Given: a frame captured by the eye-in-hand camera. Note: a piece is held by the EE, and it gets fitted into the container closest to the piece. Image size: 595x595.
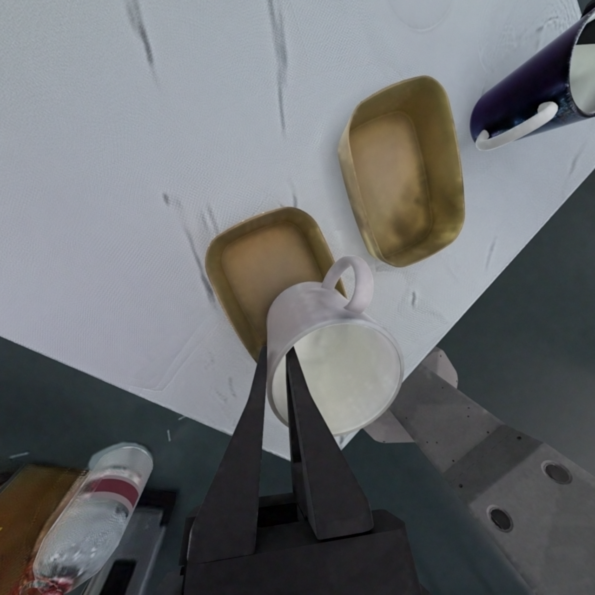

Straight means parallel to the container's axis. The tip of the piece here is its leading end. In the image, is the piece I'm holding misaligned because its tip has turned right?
Yes
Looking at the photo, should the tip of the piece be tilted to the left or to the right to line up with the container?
To the left.
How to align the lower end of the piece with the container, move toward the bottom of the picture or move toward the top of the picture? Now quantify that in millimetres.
20.2 mm up
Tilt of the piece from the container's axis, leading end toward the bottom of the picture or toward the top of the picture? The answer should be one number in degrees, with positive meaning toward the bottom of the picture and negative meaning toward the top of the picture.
-2.3
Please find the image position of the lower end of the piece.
(309, 322)
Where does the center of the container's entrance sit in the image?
(288, 302)
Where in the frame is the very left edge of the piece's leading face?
(266, 325)
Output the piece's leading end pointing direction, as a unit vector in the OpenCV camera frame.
[-0.15, -0.30, 0.94]
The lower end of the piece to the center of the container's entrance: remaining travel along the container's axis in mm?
Can't tell exactly from this far: probably 0 to 18 mm. A closer look would settle it.
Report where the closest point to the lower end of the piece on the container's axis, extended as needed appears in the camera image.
(289, 304)
